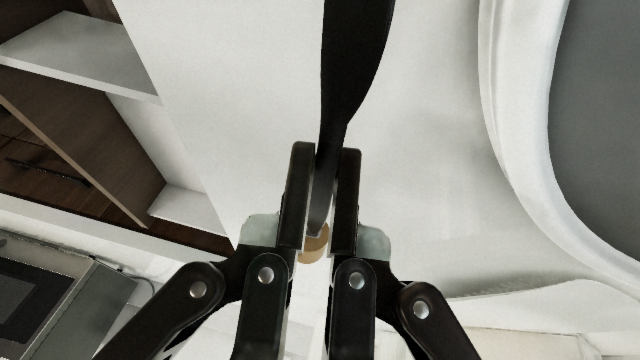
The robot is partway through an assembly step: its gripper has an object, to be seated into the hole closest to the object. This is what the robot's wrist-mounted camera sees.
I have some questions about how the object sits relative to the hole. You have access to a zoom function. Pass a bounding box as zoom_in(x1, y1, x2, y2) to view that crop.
zoom_in(260, 170, 360, 270)
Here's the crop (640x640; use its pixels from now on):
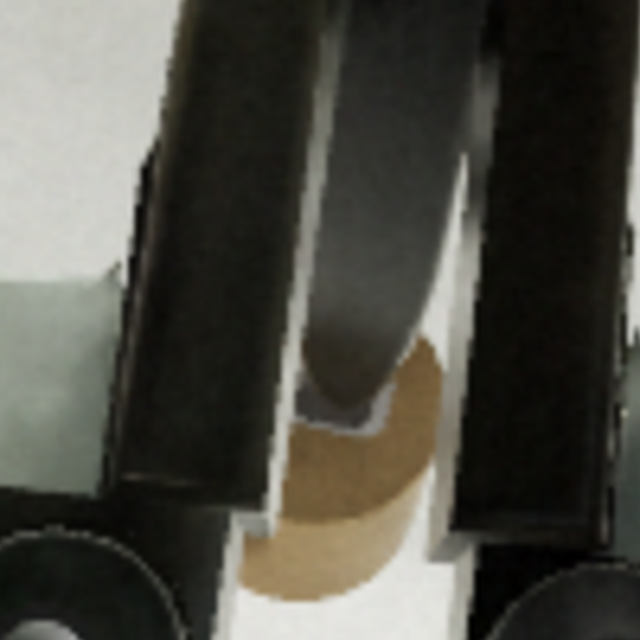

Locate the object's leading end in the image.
(342, 394)

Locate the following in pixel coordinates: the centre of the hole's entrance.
(314, 393)

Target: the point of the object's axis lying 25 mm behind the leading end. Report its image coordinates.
(359, 285)

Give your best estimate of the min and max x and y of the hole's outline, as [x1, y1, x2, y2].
[254, 353, 379, 428]

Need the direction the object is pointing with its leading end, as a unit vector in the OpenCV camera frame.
[-0.08, 0.55, 0.83]

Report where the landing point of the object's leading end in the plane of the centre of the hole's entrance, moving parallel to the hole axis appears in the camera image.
(341, 400)

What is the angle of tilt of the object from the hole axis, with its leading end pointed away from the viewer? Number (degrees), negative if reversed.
1

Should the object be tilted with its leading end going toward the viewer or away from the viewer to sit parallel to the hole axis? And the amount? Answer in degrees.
1° toward
